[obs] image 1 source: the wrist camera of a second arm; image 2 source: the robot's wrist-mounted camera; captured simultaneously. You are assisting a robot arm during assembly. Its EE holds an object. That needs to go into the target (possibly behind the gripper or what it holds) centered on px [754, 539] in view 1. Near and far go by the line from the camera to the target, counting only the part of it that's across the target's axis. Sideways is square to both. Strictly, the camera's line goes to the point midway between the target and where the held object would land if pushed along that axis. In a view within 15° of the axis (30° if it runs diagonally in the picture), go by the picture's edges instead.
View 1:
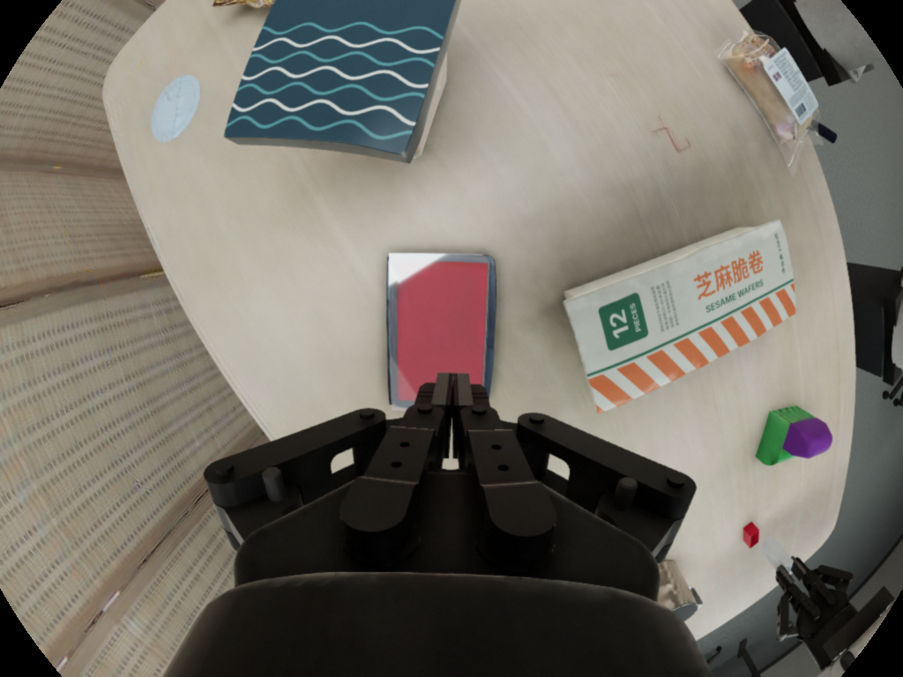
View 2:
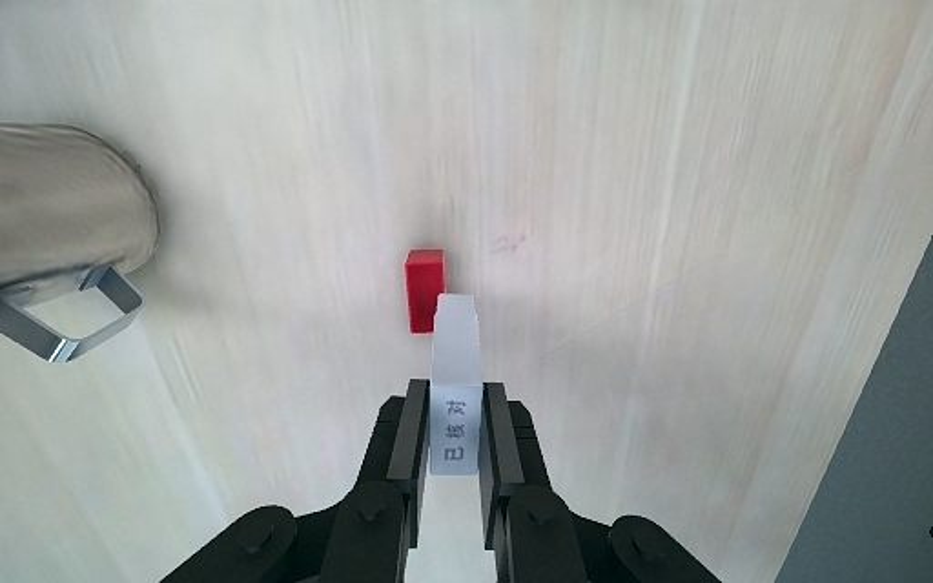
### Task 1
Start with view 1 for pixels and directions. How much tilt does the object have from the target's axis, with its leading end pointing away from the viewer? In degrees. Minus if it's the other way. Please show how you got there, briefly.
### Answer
If it were straight, the object would be seen about 68° from end-on
It's seen about 68° from end-on
Its back end leans 68 - 68 = 0°
So: 0
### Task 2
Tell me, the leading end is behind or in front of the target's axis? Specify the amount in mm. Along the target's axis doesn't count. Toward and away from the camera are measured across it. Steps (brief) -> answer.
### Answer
View 1: leading end at [766, 543], target at [754, 539]
View 2: leading end at [454, 329], target at [426, 299]
Let g be the gap along the axis, d the offset away from view 1's camera, and s the offset downward in view 1
s ≈ -9.3 mm
In view 1 it looks 19.0 mm out along the axis: 0.91 g + 0.41 d = 19.0
In view 2 it looks 11.5 mm out along the axis: 0.41 g + 0.78 d + 0.48 s = 11.5
Solving: g = 15.3 mm, d = 12.4 mm
So: Behind, 12.4 mm
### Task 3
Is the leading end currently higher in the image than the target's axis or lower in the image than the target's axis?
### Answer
Higher
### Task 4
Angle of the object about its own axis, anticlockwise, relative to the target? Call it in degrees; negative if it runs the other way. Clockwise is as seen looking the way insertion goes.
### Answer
-3
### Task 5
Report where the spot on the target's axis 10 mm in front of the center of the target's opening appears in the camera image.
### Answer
[758, 543]
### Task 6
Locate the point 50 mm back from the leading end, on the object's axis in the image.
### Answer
[783, 564]
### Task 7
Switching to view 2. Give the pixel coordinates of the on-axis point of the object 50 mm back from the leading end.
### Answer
[454, 405]
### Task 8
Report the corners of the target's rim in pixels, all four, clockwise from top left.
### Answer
[406, 264], [440, 263], [444, 331], [412, 332]
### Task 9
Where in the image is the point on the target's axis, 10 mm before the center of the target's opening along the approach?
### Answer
[424, 308]
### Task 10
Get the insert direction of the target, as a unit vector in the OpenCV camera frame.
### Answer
[-0.04, -0.38, 0.92]
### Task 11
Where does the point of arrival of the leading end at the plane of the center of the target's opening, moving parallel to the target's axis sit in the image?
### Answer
[454, 314]
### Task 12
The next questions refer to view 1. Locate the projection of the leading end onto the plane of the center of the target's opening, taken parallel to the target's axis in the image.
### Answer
[761, 537]
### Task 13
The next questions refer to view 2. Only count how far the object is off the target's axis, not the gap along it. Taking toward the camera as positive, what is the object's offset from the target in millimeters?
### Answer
-7.3 mm
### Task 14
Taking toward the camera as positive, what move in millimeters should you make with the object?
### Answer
7.3 mm
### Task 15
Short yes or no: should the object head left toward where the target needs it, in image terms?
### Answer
Yes
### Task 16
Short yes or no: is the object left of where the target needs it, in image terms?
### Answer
No
